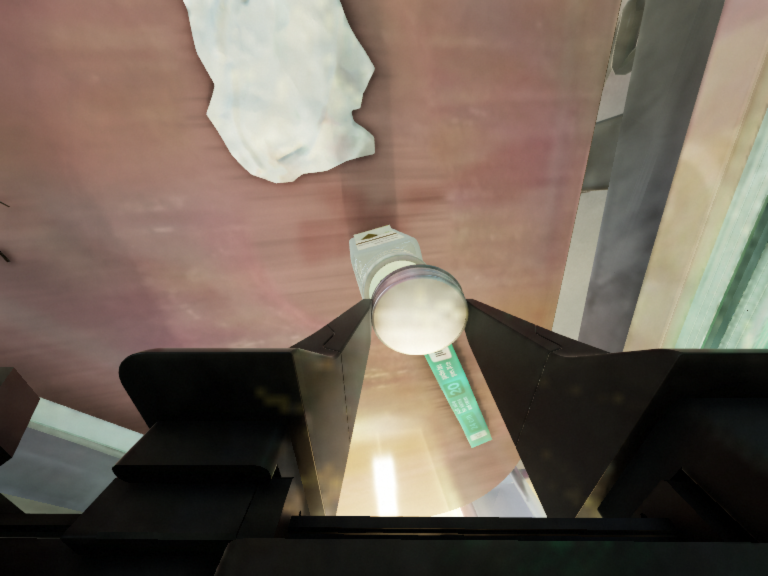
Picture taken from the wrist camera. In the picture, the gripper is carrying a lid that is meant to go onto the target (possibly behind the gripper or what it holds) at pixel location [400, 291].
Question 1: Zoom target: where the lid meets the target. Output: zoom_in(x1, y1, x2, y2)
zoom_in(340, 240, 510, 410)
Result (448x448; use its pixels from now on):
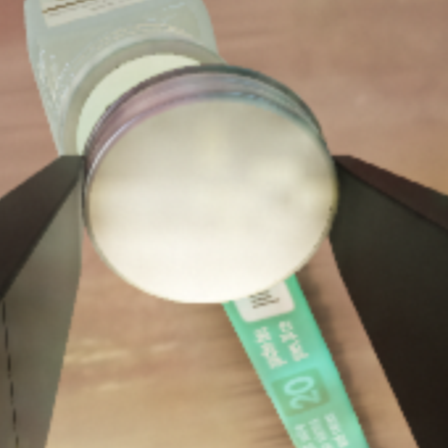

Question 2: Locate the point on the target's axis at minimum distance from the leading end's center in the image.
(175, 159)

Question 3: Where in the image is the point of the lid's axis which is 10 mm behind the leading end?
(208, 208)

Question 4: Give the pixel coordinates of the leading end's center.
(202, 176)

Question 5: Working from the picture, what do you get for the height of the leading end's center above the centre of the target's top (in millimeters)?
12 mm

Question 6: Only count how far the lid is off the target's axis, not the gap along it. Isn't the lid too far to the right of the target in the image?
Yes

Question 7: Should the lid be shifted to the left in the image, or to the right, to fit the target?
It should be shifted to the left.

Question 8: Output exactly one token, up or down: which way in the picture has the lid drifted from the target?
down

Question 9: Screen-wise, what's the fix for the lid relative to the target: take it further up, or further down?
Take it further up on the screen.

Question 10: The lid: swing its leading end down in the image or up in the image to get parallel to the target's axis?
Down

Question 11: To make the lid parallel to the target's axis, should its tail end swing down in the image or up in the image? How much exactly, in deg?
Up, 7.8°

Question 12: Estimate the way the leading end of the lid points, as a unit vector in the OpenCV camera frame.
[0.02, -0.46, 0.89]

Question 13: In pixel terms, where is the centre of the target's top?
(159, 135)

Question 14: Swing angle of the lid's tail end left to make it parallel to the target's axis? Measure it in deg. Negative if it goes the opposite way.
-10.4

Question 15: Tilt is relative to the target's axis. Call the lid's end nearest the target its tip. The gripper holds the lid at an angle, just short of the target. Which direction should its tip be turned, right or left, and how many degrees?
Left, 10.4 degrees

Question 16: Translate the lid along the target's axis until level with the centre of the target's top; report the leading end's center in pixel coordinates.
(184, 151)

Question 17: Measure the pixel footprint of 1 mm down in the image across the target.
4.7
